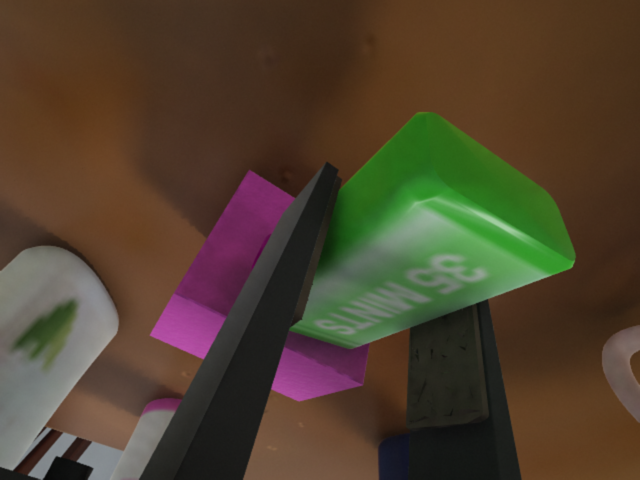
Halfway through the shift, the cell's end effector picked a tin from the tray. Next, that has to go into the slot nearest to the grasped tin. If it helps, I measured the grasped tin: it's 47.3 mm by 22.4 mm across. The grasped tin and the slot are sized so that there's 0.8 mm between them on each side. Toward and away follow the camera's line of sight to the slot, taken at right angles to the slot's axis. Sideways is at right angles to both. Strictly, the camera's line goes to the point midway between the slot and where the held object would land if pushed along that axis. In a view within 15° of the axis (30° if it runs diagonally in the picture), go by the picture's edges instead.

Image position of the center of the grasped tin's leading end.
[308, 308]
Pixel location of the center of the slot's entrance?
[310, 280]
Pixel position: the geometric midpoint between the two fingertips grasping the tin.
[381, 244]
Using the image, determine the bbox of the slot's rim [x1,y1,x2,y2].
[247, 229, 362, 331]
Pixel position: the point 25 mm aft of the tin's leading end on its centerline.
[344, 286]
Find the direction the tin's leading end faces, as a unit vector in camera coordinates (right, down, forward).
[-0.52, 0.45, 0.73]
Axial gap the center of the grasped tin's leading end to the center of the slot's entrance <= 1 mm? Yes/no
Yes
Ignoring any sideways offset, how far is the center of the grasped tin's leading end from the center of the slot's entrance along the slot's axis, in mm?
0.7 mm
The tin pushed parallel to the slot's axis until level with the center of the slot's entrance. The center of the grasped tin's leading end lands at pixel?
[307, 309]
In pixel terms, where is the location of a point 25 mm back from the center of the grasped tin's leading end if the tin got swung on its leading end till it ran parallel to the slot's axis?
[343, 285]
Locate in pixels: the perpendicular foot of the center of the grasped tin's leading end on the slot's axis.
[311, 279]
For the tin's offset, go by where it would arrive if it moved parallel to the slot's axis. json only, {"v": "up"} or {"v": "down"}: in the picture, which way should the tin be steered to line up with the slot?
{"v": "up"}
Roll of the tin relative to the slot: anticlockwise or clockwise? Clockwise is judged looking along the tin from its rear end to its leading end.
Anticlockwise
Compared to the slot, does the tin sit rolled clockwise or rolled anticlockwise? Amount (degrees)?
9.6 degrees anticlockwise
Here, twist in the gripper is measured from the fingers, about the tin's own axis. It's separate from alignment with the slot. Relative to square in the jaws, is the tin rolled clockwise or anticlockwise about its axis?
Anticlockwise
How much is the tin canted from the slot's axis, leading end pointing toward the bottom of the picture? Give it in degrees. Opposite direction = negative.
-0.9
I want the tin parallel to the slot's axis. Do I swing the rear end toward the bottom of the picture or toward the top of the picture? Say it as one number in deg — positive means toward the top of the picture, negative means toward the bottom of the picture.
0.9
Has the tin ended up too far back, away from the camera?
No
